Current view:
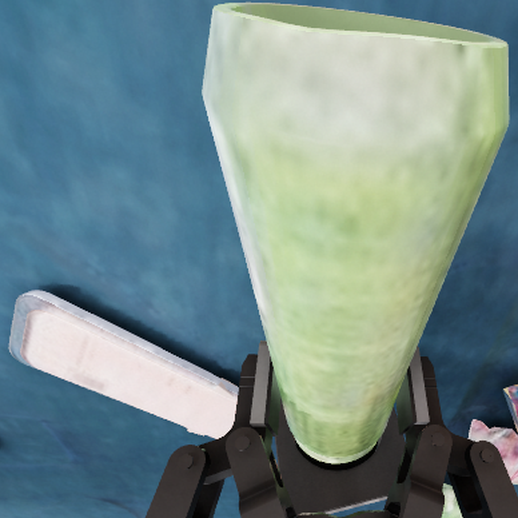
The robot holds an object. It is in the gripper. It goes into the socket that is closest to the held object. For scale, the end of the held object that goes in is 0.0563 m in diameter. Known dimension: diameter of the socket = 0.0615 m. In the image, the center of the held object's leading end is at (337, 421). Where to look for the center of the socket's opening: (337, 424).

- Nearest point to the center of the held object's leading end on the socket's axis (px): (338, 412)
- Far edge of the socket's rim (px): (340, 384)
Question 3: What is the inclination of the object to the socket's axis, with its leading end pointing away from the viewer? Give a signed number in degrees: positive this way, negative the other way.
-7
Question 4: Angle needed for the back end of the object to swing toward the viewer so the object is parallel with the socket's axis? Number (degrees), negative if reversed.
7
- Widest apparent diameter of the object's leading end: 88 px
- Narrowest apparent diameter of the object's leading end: 78 px
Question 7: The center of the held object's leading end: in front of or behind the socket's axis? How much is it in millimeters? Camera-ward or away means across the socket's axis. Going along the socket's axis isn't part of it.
In front, 6.1 mm
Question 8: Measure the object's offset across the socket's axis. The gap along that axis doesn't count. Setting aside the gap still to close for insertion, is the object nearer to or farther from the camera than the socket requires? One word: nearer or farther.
nearer
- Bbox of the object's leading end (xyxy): [292, 385, 380, 464]
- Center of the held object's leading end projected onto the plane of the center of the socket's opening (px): (336, 433)
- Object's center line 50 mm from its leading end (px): (340, 370)
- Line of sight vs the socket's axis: 20 degrees
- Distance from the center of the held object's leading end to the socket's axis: 6.2 mm
